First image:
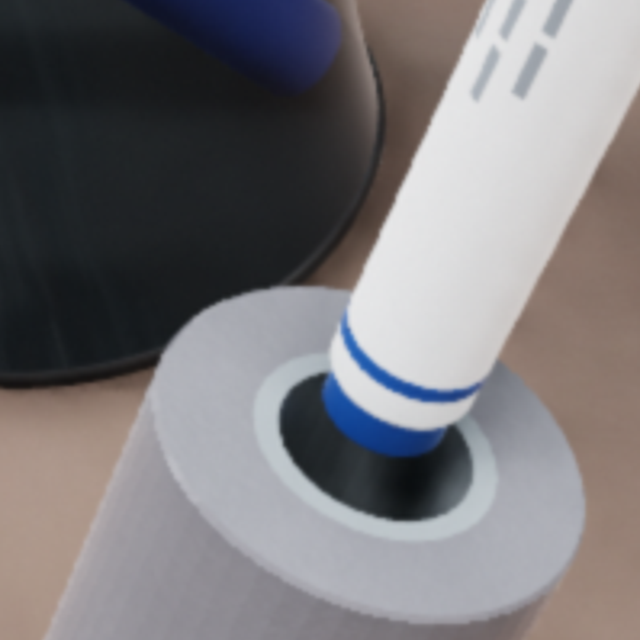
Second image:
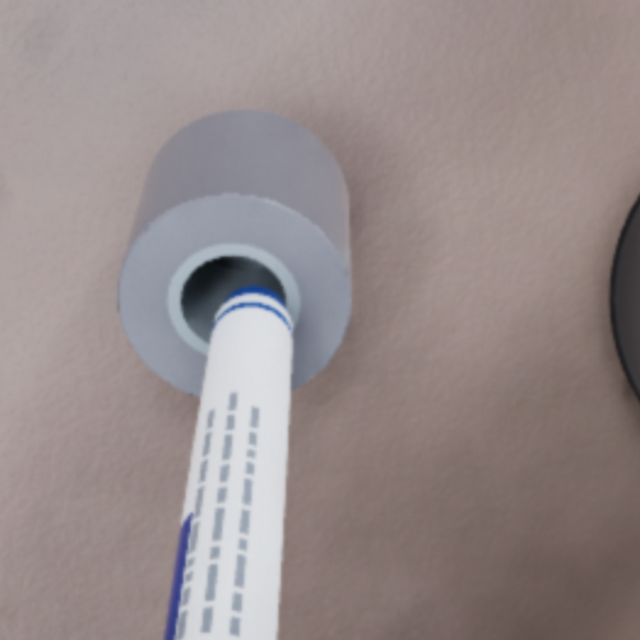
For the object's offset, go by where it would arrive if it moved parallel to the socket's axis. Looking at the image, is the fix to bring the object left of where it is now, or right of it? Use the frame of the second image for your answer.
The fix is to bring it left.

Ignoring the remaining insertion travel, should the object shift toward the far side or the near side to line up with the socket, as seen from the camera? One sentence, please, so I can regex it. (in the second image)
It should shift toward the near side.

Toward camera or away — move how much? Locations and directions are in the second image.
2 mm toward the camera.
